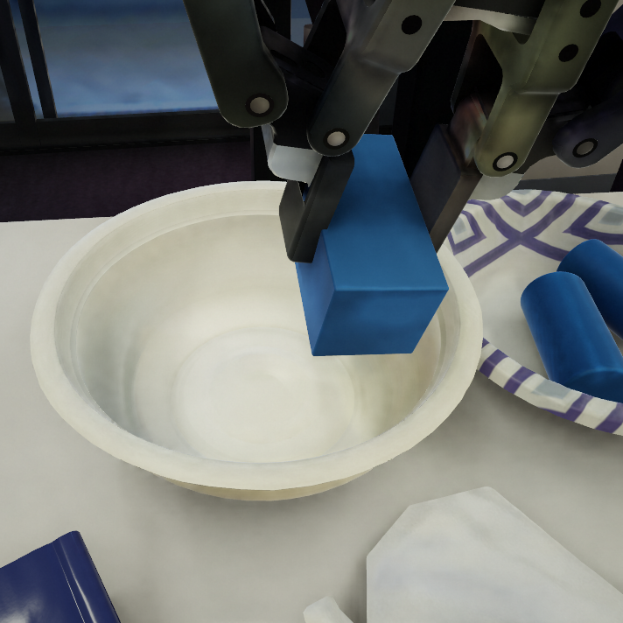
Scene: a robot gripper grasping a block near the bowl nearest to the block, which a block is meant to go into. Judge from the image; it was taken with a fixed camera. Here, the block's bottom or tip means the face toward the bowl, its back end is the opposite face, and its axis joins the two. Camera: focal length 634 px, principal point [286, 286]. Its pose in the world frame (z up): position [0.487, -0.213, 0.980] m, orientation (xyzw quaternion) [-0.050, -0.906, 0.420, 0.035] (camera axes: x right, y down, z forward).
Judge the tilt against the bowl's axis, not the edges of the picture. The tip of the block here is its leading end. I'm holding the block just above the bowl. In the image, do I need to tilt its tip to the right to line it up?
Yes
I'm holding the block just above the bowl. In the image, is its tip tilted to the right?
No
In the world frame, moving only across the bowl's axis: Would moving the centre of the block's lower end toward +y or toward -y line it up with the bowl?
-y
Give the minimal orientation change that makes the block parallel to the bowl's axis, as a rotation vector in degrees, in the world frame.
[12, 7, 0]
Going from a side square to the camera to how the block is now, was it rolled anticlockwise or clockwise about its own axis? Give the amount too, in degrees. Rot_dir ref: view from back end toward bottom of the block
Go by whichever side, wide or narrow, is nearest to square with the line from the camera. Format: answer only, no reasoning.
anticlockwise, 25°
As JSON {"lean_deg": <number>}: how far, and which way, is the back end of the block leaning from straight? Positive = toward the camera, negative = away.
{"lean_deg": 10}
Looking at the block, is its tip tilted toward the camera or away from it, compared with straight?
away
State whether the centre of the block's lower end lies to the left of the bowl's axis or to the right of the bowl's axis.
right
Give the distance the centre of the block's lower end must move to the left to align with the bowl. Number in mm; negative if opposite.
27
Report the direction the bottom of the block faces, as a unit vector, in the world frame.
[0.11, -0.20, -0.97]
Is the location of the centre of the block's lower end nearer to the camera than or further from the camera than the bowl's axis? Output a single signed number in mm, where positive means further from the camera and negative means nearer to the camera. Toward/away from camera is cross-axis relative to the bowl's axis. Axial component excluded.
-18
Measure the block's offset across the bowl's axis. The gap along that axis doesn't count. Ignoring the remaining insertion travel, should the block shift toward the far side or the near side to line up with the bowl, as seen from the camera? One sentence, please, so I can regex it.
It should shift toward the far side.
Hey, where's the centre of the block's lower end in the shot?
[342, 272]
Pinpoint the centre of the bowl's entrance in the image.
[259, 294]
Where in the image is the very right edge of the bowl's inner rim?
[457, 302]
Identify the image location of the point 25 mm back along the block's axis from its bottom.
[363, 215]
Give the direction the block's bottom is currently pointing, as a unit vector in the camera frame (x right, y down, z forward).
[-0.16, 0.62, 0.77]
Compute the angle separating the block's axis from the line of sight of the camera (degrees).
43°
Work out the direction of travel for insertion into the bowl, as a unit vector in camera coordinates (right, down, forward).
[-0.02, 0.76, 0.65]
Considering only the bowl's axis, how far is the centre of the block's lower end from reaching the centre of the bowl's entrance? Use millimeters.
26 mm
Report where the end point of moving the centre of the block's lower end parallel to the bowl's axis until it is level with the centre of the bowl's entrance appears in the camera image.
[336, 332]
